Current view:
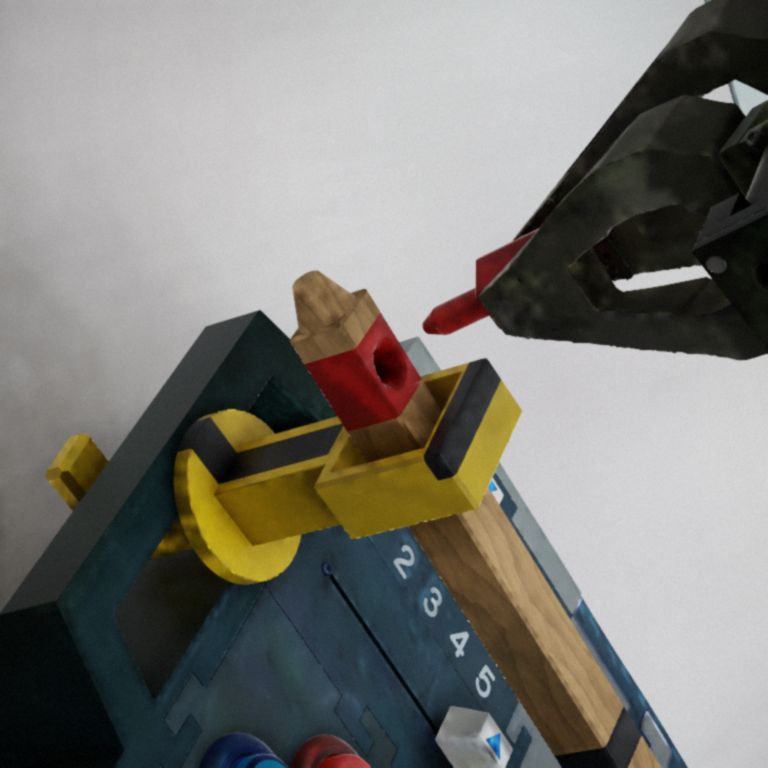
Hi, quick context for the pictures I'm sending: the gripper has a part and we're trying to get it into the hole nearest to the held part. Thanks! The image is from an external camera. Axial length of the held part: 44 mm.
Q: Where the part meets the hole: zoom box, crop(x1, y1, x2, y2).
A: crop(300, 210, 560, 470)
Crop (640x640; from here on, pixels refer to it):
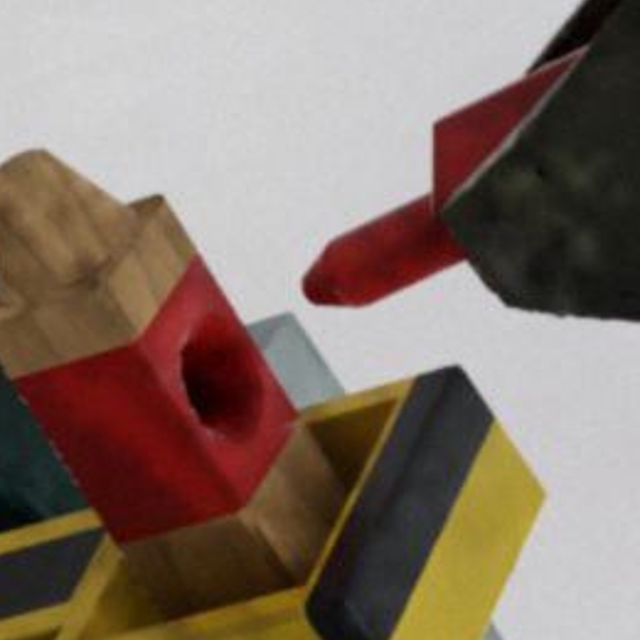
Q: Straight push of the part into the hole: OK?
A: Not yet. Swing the part's tail end 7 degrees down in the image and 3 degrees farther from the camera, pivoting on its leading end. Shift the part 0.0055 m down in the image and 0.0030 m farther from the camera. Then guide it straight in.
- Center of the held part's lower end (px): (311, 290)
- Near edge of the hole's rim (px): (188, 389)
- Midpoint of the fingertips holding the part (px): (521, 190)
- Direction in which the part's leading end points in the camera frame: [-0.71, 0.33, 0.62]
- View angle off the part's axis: 53 degrees
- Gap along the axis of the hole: 0.0145 m
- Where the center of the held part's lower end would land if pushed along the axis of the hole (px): (188, 328)
